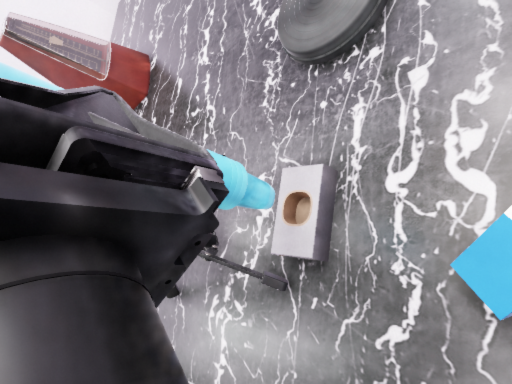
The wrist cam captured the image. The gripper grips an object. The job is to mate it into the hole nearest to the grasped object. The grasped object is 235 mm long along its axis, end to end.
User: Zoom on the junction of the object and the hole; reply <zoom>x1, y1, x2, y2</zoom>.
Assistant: <zoom>220, 160, 340, 280</zoom>
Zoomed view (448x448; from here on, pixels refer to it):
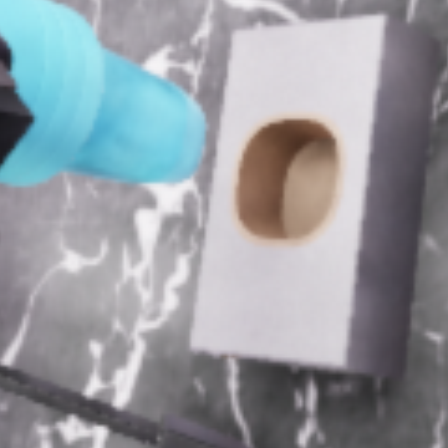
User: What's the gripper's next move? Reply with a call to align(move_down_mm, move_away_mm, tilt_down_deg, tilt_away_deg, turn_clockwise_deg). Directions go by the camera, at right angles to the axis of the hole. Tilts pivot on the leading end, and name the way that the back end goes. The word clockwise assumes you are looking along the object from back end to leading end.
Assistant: align(-0.2, 0.2, 0, 1, 0)
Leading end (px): (179, 143)
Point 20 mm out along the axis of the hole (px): (223, 157)
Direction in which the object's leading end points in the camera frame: [0.69, 0.24, 0.69]
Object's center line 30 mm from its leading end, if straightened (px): (64, 104)
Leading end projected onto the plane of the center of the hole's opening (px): (286, 180)
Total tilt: 1°
